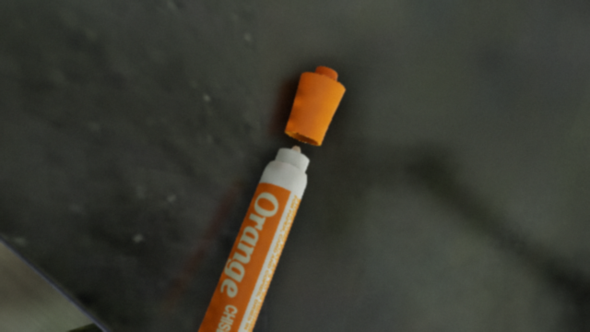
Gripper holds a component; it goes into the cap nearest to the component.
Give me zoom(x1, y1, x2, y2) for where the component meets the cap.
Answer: zoom(220, 80, 380, 240)
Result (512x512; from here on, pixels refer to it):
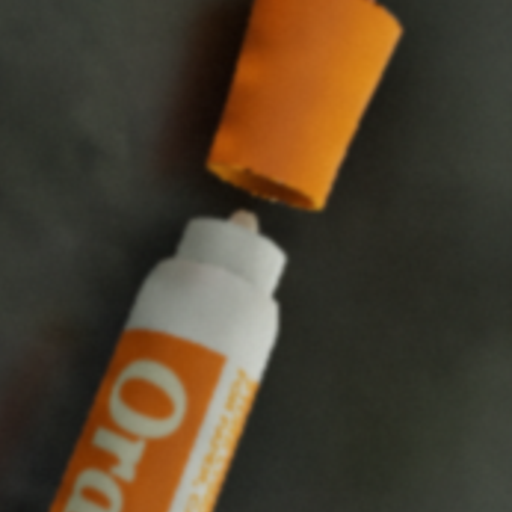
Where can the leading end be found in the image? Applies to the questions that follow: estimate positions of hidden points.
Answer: (247, 212)
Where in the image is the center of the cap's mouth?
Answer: (264, 186)
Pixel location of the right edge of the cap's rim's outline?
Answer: (316, 205)
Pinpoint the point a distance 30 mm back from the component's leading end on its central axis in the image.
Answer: (158, 442)
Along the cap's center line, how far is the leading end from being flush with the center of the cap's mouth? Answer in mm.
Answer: 3.8 mm
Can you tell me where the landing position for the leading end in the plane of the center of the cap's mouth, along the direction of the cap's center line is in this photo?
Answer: (258, 183)
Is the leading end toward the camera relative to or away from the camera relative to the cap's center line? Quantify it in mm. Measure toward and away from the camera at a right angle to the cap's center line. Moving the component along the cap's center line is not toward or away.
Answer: Toward, 0.6 mm
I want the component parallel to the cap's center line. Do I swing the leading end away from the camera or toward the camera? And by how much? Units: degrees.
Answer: Toward, 12 deg
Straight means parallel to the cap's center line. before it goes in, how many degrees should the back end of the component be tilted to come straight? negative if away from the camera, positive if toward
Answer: -12°
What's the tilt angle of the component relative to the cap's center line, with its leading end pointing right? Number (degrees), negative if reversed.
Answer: 1
